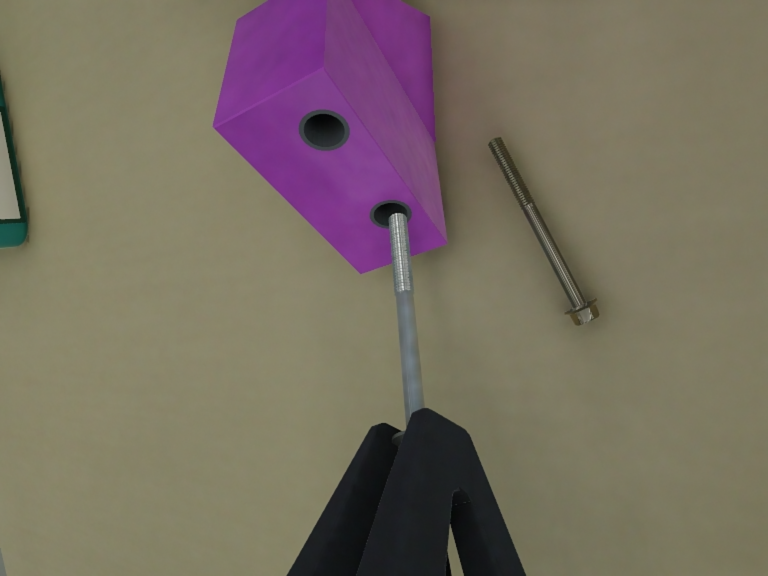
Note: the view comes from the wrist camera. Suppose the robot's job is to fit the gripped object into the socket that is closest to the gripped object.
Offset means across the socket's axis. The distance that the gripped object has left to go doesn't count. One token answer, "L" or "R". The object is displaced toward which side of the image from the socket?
R
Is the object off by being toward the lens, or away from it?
Toward the lens, 3.1 mm.
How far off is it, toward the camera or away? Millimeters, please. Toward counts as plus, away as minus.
+3.1 mm
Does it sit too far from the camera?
No.
